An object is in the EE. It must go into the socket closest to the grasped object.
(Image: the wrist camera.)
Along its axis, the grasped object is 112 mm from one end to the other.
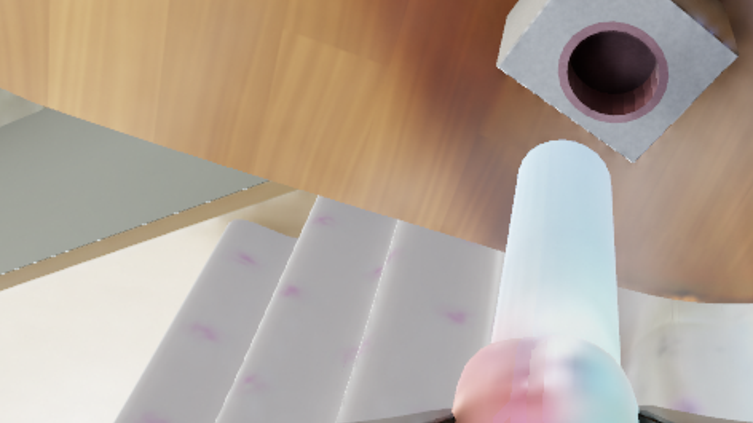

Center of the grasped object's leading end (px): [564, 180]
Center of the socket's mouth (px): [613, 74]
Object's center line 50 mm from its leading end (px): [556, 289]
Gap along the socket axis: 30 mm
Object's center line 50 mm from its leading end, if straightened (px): [557, 310]
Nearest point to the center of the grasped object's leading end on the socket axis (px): [615, 129]
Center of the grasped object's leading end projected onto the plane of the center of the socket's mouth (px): [568, 122]
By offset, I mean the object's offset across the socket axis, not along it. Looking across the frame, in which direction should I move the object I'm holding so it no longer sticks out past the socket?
To the right.
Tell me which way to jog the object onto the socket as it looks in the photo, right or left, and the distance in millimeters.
Right, 13 millimeters
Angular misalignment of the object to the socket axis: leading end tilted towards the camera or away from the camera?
Away
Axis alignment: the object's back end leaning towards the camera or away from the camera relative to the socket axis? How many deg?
Towards, 6 degrees
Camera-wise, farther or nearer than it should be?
Farther
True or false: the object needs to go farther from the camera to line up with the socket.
False
